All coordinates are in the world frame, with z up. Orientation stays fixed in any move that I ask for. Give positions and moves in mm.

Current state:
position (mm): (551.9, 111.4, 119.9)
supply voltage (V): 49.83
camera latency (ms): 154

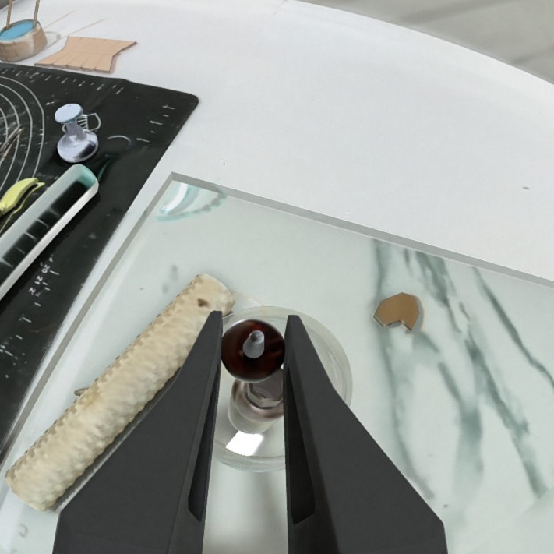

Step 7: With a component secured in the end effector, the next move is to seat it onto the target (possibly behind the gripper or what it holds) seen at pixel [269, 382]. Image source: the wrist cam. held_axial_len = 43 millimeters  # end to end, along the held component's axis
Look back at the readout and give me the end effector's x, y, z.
(551.9, 111.4, 119.9)

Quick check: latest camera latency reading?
154 ms
